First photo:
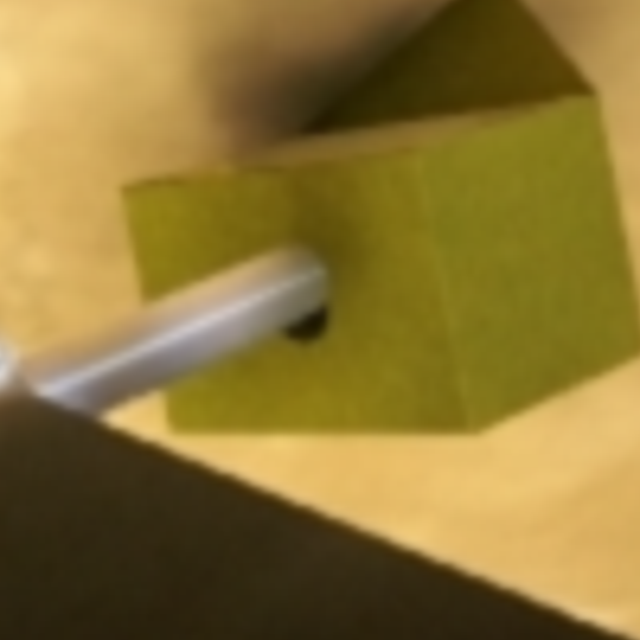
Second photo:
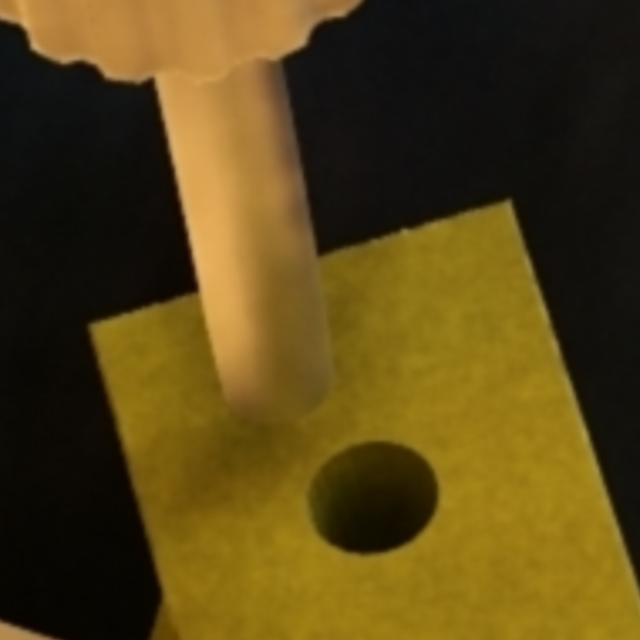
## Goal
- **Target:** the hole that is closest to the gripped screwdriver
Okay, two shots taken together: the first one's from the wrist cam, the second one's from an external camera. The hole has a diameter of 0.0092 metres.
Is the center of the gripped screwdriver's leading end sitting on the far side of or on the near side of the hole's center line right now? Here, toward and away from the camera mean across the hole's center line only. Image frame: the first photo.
Near side
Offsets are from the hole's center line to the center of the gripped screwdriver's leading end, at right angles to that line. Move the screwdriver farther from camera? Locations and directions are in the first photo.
Yes
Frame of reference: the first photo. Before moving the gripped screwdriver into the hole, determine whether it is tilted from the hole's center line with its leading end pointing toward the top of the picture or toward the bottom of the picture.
Up
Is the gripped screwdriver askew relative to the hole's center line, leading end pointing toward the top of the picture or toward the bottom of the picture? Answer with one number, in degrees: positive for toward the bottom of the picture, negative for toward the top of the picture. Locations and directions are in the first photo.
-3
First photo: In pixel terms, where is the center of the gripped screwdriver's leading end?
[300, 279]
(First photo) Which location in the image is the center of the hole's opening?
[297, 303]
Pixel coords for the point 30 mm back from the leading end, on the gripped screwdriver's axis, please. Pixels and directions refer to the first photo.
[117, 362]
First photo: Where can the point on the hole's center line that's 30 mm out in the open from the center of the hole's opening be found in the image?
[113, 369]
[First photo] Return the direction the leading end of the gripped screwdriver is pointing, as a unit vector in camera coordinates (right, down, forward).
[0.68, -0.22, 0.70]
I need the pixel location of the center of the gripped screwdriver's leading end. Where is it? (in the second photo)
[277, 378]
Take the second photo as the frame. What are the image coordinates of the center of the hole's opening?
[372, 497]
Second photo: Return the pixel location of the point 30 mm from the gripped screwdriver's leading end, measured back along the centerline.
[229, 124]
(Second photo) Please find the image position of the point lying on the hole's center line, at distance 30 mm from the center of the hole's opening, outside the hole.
[309, 267]
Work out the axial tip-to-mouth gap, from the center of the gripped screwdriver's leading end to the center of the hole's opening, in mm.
7 mm
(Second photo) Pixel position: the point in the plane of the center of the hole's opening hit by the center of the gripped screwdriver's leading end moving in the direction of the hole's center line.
[292, 429]
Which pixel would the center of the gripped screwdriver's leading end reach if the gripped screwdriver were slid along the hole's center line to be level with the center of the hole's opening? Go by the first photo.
[339, 265]
